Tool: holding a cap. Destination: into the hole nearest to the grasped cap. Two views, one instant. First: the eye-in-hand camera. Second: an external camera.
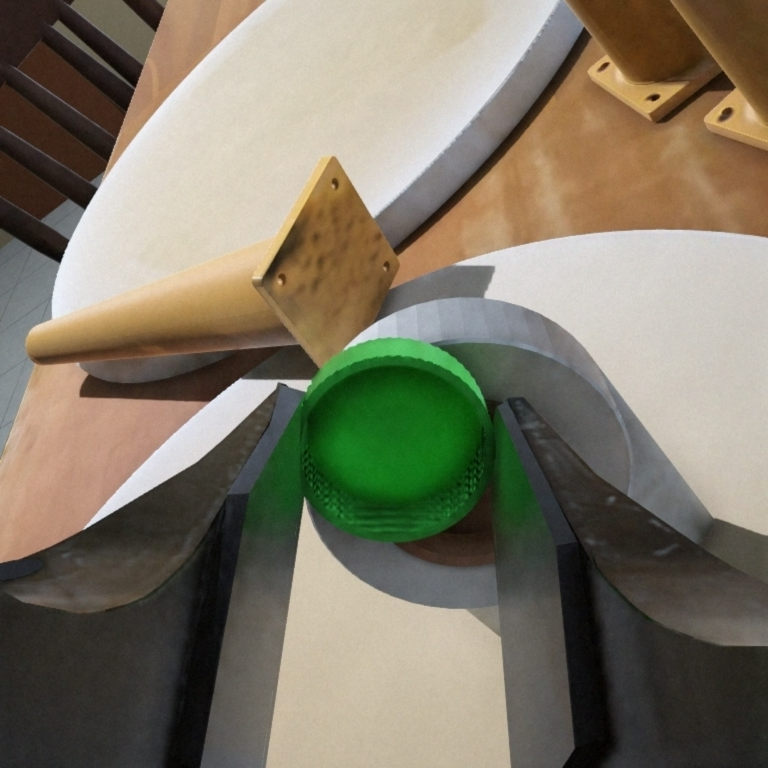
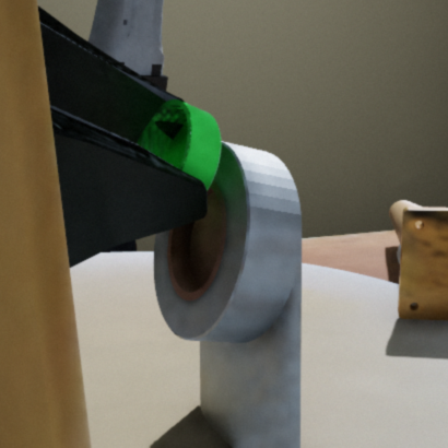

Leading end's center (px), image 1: (392, 423)
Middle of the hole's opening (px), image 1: (467, 487)
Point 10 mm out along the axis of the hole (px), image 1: (472, 520)
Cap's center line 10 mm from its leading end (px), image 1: (393, 448)
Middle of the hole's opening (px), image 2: (194, 237)
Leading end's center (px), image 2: (191, 163)
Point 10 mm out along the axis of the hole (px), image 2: (165, 233)
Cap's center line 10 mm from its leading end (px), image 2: (164, 153)
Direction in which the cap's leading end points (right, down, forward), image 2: [0.78, 0.27, 0.57]
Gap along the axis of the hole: 5.4 mm
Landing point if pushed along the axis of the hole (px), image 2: (207, 166)
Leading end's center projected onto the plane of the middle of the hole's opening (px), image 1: (392, 407)
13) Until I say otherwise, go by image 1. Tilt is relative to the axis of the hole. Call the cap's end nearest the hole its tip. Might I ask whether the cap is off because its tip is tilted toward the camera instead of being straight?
No
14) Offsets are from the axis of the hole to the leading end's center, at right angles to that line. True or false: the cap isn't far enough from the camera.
True
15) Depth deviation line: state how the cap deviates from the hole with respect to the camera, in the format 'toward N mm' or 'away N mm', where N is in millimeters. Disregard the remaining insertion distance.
toward 18.6 mm
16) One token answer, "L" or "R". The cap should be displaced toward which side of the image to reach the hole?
R
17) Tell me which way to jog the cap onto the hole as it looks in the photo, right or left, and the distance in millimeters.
Right, 12.5 millimeters
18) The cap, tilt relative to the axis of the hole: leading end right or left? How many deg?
Left, 1 degree
